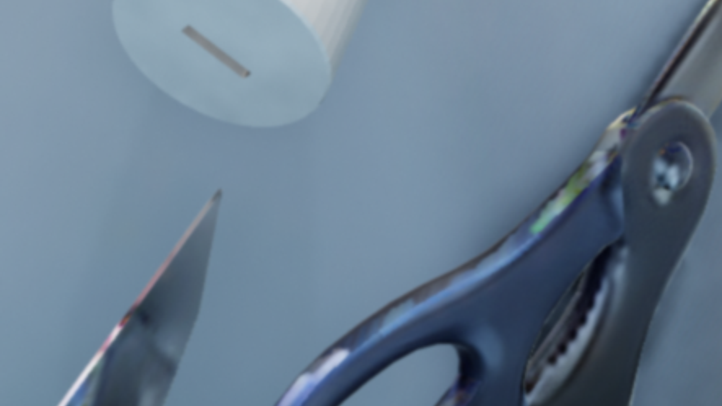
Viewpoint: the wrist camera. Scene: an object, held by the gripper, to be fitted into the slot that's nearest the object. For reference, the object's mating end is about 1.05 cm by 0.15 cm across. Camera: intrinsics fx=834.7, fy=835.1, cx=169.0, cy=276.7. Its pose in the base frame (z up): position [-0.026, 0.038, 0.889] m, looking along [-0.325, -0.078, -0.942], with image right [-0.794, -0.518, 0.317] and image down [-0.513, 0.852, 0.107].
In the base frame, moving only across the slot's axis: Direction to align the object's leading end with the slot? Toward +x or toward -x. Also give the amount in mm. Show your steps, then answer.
Move to the right ≈ -8.7 mm, along [-0.95, -0.09, 0.30]
Move away from the viewer ≈ -5.2 mm, along [-0.32, 0.28, -0.91]
x: -8.7 × -0.95 + -5.2 × -0.32 = 9.9 mm
Answer: +x, 9.9 mm
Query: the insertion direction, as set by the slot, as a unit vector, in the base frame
[0.00, -0.96, -0.29]
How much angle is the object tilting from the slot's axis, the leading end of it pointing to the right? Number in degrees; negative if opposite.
-1
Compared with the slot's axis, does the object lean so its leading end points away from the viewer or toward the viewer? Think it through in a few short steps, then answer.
If it were straight, the object would be seen about 62° from end-on
It's seen about 67° from end-on
Its rear end leans 67 - 62 = 5° away from the viewer, so its leading end points toward the viewer
Answer: toward
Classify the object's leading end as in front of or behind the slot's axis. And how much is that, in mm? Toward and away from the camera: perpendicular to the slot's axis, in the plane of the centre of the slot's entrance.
behind, 5.2 mm
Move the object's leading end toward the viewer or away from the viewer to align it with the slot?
toward
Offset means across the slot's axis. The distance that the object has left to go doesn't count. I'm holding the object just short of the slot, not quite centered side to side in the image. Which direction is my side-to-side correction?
Leftward.
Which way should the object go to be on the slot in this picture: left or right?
left
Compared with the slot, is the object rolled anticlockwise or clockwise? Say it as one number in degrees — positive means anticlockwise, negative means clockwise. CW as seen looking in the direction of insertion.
-13
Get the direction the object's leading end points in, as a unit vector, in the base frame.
[0.04, -0.97, -0.23]
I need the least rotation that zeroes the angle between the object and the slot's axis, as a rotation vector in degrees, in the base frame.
[4, 1, -2]
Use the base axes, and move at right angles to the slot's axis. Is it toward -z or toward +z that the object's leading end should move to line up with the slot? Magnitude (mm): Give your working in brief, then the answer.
Move to the right ≈ -8.7 mm, along [-0.95, -0.09, 0.30]
Move away from the viewer ≈ -5.2 mm, along [-0.32, 0.28, -0.91]
z: -8.7 × 0.3 + -5.2 × -0.91 = 2.1 mm
Answer: +z, 2.1 mm
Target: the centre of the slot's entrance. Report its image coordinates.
(216, 52)
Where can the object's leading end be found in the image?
(219, 189)
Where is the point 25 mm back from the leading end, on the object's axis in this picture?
(146, 352)
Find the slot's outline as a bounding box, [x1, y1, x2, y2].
[181, 24, 251, 78]
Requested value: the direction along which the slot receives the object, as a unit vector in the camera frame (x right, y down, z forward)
[0.40, -0.85, 0.35]
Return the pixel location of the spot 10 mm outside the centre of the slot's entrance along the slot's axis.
(188, 108)
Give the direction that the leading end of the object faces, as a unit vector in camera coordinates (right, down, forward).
[0.40, -0.87, 0.28]
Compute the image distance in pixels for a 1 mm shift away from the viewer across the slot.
4.4
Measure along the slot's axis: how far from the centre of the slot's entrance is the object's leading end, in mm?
16.1 mm
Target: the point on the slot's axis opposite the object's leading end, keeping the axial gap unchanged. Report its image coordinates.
(170, 143)
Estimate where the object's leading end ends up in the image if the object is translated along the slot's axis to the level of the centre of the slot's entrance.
(262, 99)
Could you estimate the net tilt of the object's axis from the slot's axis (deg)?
5°
